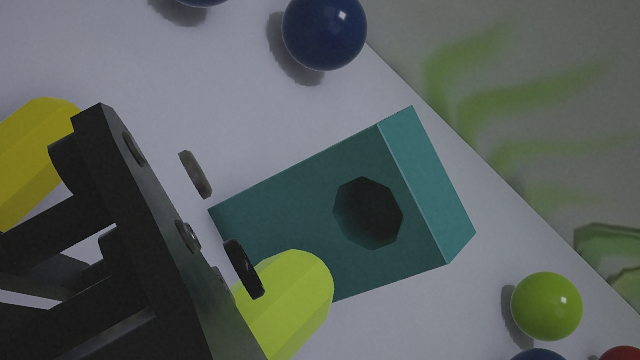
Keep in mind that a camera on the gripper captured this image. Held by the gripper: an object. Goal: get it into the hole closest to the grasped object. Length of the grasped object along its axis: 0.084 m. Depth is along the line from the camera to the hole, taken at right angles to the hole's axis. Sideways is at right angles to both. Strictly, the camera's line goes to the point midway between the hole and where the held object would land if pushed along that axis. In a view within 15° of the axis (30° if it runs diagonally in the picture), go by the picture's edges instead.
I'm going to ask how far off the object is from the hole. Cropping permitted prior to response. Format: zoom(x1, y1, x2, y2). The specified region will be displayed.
zoom(230, 130, 460, 360)
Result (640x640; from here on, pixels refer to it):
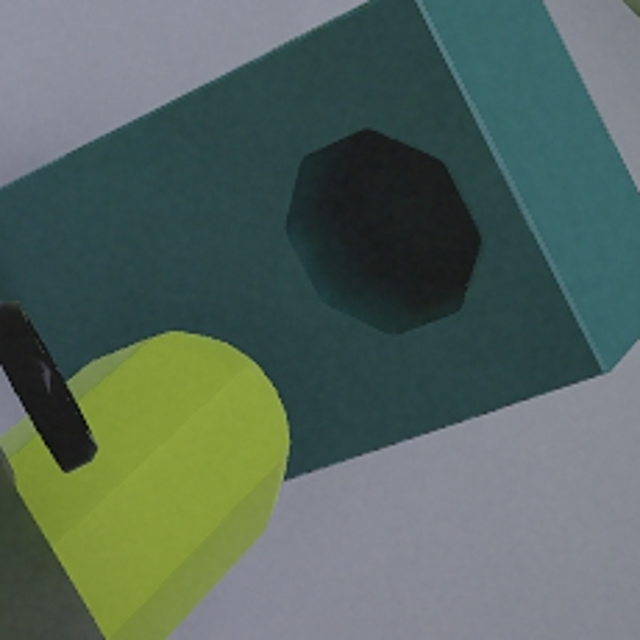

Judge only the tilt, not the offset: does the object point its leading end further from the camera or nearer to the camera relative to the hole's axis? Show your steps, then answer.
If it were straight, the object would be seen about 40° from end-on
It's seen about 43° from end-on
Its rear end leans 43 - 40 = 3° further from the camera, so its leading end points nearer to the camera
So: Nearer

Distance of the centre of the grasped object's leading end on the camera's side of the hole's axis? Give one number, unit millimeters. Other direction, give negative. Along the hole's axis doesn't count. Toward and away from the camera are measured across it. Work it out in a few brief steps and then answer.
Leading end at [217, 407], hole at [380, 233]
Gap along the axis ≈ 28.1 mm
Pushed straight in, it lands at [363, 291]
Its miss has a component of 48.7 px further from the camera
Scale that way ≈ 8.58 px/mm
Offset = 48.7 / 8.58 = 5.7 mm
So: -5.7

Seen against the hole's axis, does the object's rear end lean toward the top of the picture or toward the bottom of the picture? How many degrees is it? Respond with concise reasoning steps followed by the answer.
Leading end at [217, 407]
20 mm back along its center line: [88, 530]
If it were straight, that would be at [85, 512]
The difference has a component of 15.4 px toward the bottom of the picture
At about 13.02 px/mm, that's 15.4 / 13.02 = 1.2 mm
Its rear end leans asin(1.2 / 20) = 3° that way, so its leading end points toward the top of the picture
So: Down, 3°
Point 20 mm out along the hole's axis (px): [280, 309]
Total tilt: 4°
